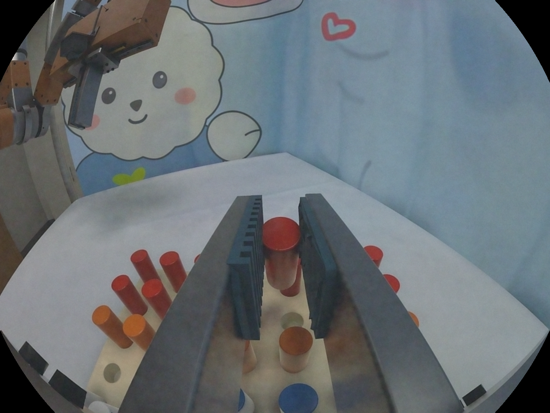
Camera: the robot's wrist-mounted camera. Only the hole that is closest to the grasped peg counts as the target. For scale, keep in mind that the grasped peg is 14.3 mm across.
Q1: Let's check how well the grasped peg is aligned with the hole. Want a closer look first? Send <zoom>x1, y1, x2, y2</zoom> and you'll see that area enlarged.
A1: <zoom>180, 140, 420, 380</zoom>
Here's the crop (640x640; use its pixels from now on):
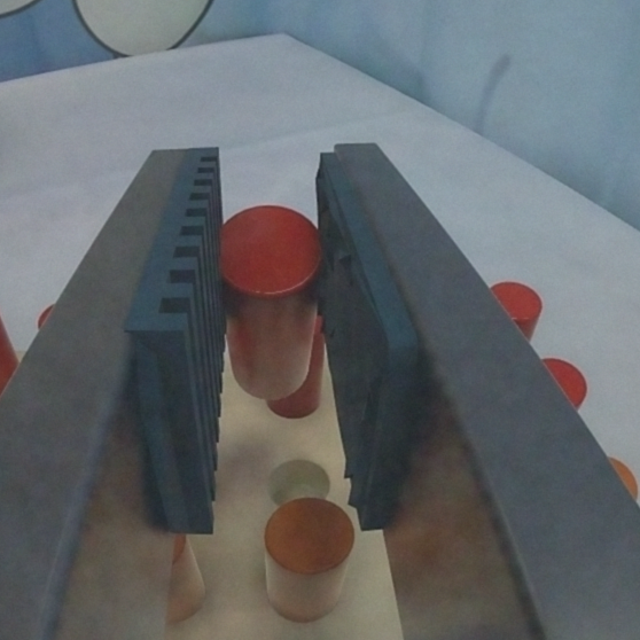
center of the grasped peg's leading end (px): [270, 365]
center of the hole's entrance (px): [298, 484]
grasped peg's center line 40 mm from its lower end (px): [268, 248]
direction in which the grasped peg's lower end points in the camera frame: [0.03, 0.66, 0.75]
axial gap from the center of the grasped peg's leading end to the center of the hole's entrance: 34 mm
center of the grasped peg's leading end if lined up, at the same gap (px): [301, 391]
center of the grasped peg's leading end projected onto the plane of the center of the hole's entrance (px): [272, 461]

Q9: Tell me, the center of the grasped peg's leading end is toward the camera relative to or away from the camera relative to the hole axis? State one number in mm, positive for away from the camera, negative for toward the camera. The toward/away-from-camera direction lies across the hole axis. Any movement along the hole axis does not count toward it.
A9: 6

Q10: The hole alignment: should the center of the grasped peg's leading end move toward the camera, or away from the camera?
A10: toward

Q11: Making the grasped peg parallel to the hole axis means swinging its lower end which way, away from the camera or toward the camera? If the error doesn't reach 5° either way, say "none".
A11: toward

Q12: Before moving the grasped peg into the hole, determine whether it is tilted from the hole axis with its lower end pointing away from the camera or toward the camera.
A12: away

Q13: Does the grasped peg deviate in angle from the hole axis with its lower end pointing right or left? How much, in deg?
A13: left, 1°

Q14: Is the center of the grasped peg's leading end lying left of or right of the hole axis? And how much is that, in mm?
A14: left, 6 mm

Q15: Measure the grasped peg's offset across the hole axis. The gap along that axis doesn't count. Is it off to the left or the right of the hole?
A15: left
